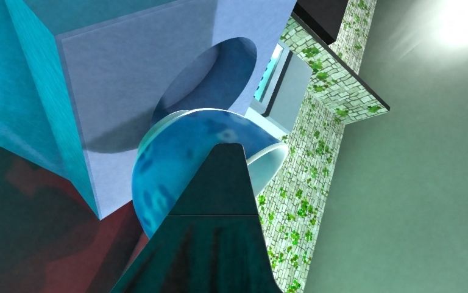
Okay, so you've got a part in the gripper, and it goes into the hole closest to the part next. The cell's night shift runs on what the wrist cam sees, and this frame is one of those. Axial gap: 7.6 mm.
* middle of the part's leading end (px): (168, 137)

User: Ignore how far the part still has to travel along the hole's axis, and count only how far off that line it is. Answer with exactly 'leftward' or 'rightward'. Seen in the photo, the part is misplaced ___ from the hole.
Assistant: leftward

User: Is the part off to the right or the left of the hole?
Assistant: It's off to the left.
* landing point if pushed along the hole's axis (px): (159, 127)

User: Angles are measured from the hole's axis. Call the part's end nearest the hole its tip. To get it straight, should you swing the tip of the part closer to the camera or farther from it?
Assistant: closer

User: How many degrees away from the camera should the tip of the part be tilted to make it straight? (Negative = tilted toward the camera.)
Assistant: -3°

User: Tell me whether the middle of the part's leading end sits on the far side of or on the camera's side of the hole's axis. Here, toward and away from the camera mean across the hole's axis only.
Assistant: camera's side

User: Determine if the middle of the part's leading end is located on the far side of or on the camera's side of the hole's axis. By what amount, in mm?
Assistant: 13.1 mm to the camera's side
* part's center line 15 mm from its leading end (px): (185, 156)
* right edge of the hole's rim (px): (256, 50)
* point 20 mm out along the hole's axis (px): (230, 119)
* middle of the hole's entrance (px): (207, 96)
